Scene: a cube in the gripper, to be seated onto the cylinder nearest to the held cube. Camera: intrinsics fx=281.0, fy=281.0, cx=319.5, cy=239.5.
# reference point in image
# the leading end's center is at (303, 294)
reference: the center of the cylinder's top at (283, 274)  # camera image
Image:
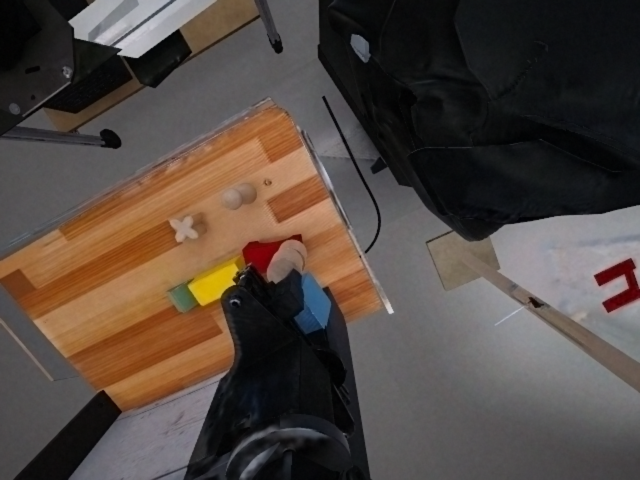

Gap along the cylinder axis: 33.0 mm
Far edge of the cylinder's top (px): (280, 289)
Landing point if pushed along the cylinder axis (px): (306, 276)
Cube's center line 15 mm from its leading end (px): (298, 307)
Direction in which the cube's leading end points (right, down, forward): [0.16, -0.41, 0.90]
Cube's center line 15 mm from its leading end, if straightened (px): (302, 304)

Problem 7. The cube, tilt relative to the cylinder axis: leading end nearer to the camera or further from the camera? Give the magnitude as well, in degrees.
Nearer, 11 degrees

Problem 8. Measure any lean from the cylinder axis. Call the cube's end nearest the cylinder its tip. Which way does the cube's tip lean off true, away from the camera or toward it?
Toward
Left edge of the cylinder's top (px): (266, 270)
